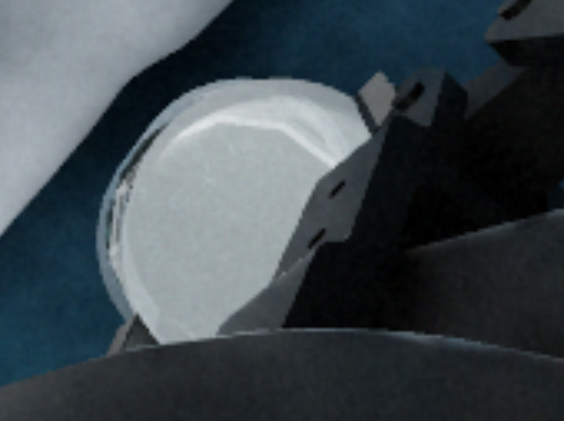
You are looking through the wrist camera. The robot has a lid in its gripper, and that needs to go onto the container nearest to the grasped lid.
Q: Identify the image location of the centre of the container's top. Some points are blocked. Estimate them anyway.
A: [235, 239]
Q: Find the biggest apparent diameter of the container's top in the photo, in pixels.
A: 251
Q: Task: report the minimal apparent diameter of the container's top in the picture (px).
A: 241
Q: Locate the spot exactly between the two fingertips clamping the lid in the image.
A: [290, 243]
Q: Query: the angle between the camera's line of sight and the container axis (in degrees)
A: 18
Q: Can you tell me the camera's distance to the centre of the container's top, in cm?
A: 17.6 cm
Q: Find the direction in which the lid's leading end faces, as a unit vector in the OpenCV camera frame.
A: [-0.12, -0.19, 0.98]
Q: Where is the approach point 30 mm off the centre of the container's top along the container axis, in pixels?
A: [225, 300]
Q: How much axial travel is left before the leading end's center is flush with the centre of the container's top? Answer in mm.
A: 3.4 mm
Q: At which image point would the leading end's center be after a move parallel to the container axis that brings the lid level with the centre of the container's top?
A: [276, 215]
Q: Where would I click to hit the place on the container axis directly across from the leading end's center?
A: [234, 245]
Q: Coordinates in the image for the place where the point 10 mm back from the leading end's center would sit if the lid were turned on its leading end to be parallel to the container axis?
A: [275, 238]
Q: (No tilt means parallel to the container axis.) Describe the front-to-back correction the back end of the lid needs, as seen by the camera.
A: Leaning toward the camera
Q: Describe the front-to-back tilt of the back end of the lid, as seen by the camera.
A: Leaning away from the camera
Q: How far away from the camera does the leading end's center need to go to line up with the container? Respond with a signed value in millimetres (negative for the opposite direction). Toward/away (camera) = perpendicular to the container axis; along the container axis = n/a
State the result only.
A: 5.2
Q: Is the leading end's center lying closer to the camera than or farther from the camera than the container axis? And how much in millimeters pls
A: 5.2 mm closer
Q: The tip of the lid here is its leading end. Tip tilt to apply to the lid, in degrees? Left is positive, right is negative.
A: -5°
